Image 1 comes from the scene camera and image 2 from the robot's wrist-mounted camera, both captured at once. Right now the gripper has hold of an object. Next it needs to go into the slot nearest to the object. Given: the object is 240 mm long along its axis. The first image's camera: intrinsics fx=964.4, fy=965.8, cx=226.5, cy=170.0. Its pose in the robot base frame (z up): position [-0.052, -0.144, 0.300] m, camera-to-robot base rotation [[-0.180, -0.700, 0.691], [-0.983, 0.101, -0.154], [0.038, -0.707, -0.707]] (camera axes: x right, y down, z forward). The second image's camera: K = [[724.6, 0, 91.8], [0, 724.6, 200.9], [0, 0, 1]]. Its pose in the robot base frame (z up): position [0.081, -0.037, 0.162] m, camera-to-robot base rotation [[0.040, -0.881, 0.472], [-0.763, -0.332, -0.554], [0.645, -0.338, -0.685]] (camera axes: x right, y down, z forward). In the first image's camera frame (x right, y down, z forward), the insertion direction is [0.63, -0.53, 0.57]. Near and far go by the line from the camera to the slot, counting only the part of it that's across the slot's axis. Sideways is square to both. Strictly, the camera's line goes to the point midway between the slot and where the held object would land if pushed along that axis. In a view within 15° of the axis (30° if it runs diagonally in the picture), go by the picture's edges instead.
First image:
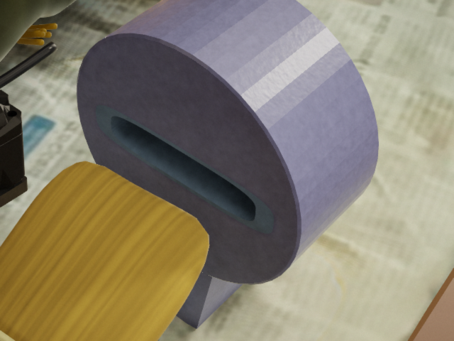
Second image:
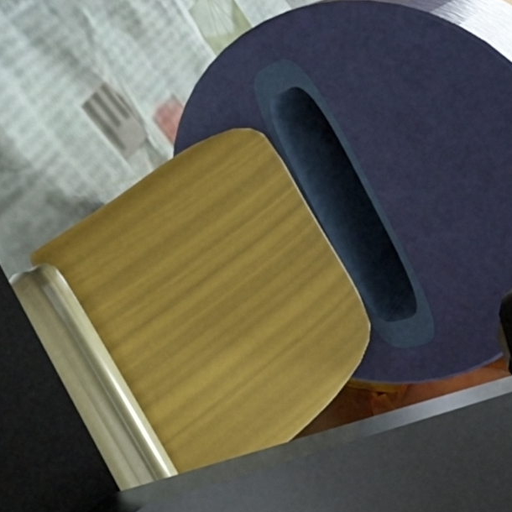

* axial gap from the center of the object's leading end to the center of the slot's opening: 14 mm
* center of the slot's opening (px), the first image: [180, 166]
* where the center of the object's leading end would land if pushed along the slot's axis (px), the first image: [180, 167]
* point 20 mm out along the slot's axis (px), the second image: [309, 236]
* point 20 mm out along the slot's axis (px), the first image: [137, 201]
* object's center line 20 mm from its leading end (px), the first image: [111, 243]
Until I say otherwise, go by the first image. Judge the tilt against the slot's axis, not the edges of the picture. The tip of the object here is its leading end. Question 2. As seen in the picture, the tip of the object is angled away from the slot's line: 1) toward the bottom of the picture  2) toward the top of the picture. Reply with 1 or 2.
2
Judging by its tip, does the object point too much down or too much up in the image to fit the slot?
up
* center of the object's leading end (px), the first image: [149, 191]
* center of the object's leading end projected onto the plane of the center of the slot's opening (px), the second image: [341, 205]
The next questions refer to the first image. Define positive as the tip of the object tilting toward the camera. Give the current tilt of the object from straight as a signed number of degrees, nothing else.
16
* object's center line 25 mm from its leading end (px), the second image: [240, 285]
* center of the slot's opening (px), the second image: [342, 205]
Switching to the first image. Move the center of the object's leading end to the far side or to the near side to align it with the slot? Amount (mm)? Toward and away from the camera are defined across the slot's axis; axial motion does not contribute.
0 mm
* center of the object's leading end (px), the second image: [318, 226]
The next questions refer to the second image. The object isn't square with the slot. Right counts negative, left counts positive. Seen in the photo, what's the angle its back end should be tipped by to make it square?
-15°
